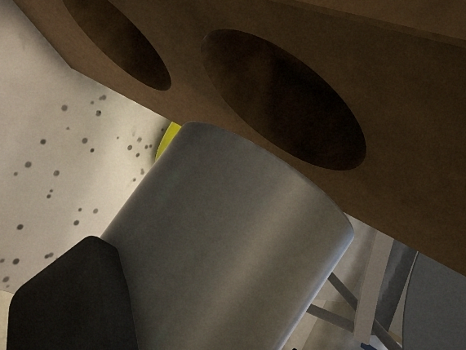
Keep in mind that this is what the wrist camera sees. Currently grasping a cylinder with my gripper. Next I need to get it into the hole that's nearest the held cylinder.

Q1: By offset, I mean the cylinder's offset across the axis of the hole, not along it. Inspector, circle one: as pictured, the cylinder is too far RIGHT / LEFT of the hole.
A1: Right
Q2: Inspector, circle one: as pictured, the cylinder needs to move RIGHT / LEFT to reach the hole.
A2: Left
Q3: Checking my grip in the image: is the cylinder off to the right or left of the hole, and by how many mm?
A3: Right, 8.2 mm
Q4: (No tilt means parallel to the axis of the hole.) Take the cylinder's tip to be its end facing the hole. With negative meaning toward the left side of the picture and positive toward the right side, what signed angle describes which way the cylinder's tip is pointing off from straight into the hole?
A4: -3.5°
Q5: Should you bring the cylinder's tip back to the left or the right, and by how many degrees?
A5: The right, 3.5°
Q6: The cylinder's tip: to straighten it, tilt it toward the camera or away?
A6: Away, by 4.2°.
